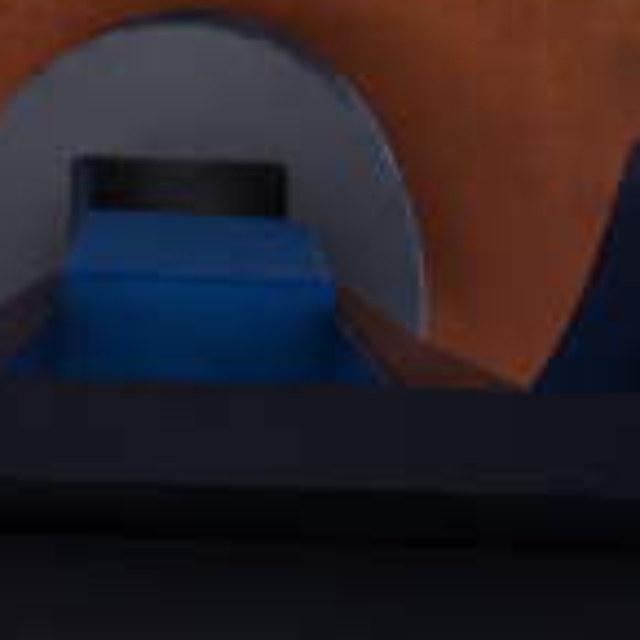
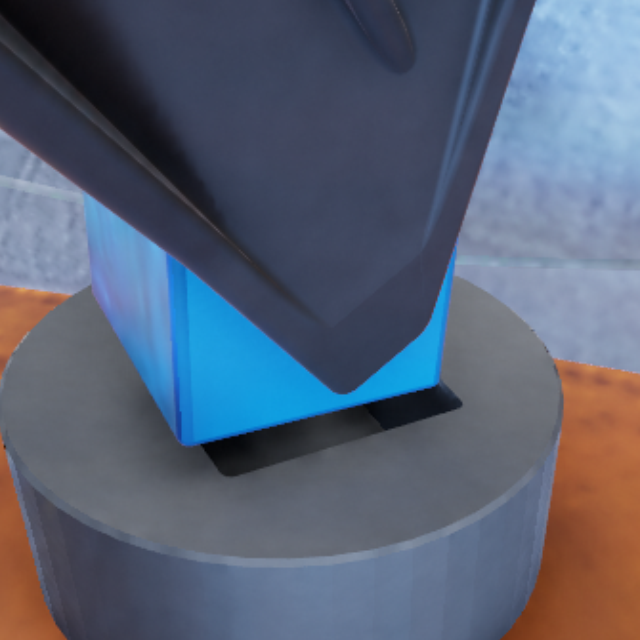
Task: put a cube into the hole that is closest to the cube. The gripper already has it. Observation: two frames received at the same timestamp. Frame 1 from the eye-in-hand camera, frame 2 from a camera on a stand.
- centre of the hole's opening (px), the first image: (175, 283)
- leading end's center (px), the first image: (192, 345)
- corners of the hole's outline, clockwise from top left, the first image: (70, 155), (286, 162), (288, 421), (60, 409)
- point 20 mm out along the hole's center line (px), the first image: (158, 334)
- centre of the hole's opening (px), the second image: (295, 372)
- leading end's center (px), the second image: (265, 339)
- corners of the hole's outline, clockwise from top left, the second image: (126, 339), (352, 287), (466, 406), (223, 480)
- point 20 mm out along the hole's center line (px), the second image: (289, 222)
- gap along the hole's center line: 7.8 mm
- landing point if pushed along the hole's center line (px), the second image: (269, 395)
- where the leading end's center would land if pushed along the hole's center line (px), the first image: (197, 325)

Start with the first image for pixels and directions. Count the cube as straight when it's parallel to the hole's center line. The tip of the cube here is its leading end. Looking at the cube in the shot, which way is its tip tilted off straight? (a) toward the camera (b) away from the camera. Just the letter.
b

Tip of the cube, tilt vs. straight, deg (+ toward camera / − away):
-2°

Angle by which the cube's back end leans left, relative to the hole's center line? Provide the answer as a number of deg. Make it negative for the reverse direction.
-4

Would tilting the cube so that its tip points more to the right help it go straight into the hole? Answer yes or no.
yes

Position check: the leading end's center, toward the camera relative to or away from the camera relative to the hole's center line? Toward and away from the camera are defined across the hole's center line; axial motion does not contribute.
away

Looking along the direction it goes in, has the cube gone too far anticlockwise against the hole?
No

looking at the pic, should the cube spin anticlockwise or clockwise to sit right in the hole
anticlockwise

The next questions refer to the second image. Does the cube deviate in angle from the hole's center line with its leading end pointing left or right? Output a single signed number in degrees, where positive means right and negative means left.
-3

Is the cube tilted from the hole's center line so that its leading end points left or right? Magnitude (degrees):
left, 3°
